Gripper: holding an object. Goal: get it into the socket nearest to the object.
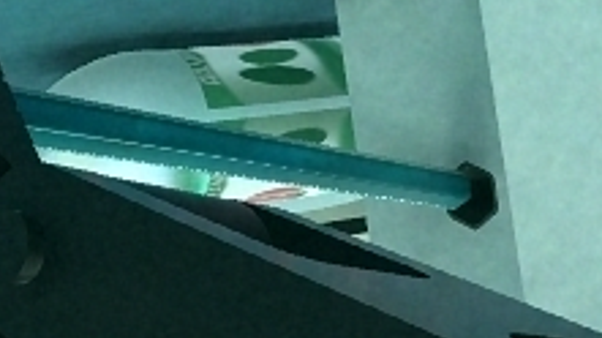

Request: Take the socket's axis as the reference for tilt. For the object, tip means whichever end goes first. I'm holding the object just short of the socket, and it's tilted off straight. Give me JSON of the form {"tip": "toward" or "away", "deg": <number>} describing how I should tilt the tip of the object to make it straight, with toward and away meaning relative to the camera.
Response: {"tip": "toward", "deg": 11.8}
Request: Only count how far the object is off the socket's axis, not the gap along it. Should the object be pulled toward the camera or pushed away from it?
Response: pulled
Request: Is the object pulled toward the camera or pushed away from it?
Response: pushed
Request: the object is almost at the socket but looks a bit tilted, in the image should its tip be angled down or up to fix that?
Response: its tip should be angled up.
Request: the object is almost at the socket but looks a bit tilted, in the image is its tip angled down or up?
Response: its tip is angled down.
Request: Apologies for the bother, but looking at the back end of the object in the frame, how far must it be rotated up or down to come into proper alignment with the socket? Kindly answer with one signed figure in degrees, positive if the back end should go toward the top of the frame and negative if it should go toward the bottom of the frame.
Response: -8.6°
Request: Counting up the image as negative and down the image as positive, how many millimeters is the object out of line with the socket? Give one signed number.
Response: -2 mm
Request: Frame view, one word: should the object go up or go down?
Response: down
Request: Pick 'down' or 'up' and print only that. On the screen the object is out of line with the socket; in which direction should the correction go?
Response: down
